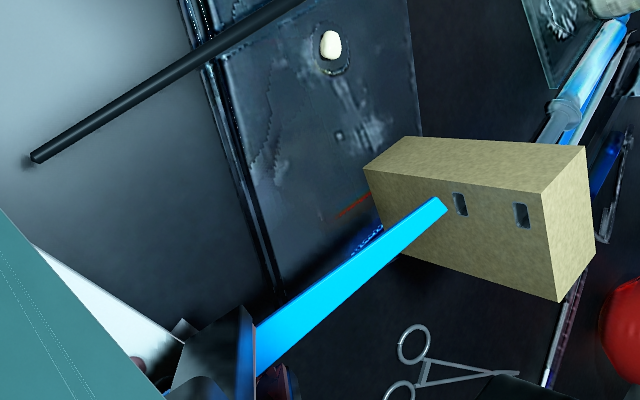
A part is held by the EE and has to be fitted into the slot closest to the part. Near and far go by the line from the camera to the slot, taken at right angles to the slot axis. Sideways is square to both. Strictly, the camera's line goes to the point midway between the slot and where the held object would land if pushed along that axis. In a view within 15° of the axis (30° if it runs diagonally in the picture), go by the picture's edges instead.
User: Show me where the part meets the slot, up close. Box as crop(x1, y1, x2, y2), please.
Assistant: crop(340, 140, 490, 290)
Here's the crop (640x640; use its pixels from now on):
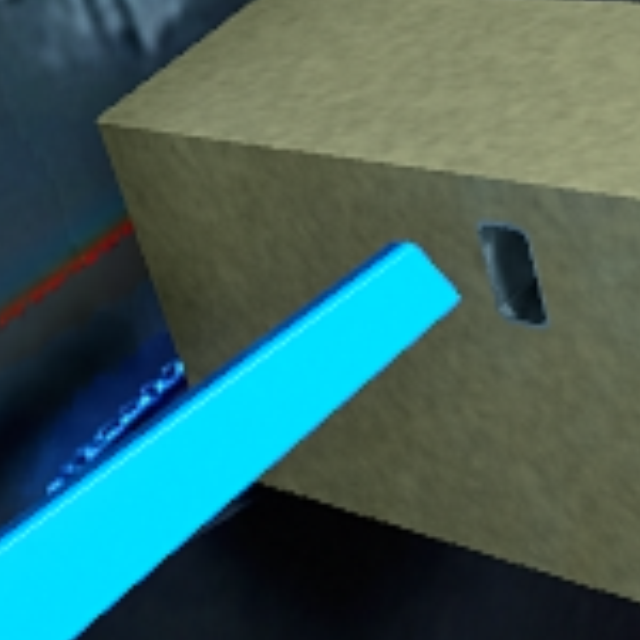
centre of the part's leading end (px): x=433, y=265
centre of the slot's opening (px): x=512, y=274
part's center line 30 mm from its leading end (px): x=110, y=524
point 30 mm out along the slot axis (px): x=255, y=519
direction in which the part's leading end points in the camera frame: [0.78, -0.58, 0.21]
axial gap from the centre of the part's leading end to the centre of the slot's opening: 6.4 mm
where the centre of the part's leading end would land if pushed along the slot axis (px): x=485, y=217
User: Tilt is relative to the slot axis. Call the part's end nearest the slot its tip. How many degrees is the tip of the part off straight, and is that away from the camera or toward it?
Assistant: 15°, toward the camera
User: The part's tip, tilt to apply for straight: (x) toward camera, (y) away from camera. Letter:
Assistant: y
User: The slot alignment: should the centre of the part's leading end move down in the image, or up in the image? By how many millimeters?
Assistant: down, 4.3 mm
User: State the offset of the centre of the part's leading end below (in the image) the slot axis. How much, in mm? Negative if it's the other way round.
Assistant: -4.3
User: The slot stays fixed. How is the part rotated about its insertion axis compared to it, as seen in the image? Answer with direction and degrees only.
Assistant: counterclockwise 16 degrees
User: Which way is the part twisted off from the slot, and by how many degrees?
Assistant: Counterclockwise, 16°
